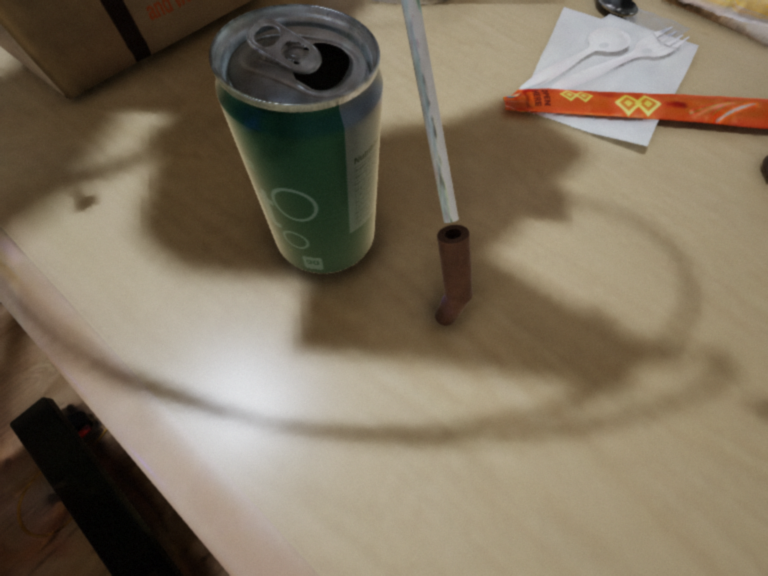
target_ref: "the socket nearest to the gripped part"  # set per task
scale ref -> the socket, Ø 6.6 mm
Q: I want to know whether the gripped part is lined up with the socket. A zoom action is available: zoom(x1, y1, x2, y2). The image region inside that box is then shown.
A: zoom(400, 150, 530, 280)
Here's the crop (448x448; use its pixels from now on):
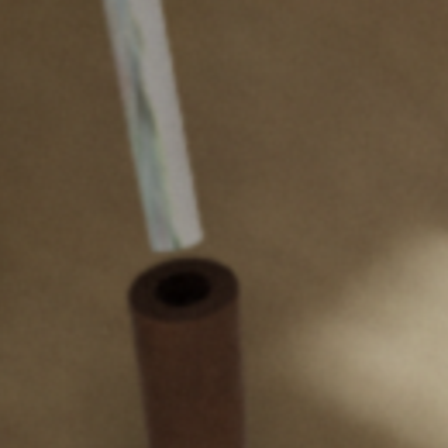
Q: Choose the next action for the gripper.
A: Tilt the gripped part's back end 5° to the right and 19° toward the viewer, pivoting on its leading end. Then slide it straight in.
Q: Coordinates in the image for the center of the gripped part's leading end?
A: [176, 243]
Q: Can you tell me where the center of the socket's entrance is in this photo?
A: [182, 289]
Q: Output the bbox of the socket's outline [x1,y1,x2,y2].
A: [154, 272, 211, 306]
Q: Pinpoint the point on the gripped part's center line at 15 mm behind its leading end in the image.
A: [152, 111]
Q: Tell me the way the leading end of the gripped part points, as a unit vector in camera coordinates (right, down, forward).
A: [0.25, 0.89, 0.38]
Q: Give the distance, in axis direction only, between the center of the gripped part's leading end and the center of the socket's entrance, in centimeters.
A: 0.64
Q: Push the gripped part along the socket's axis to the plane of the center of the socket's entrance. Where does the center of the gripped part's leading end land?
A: [180, 288]
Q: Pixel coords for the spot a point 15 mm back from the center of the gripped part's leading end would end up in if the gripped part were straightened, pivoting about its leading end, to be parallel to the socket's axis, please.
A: [165, 124]
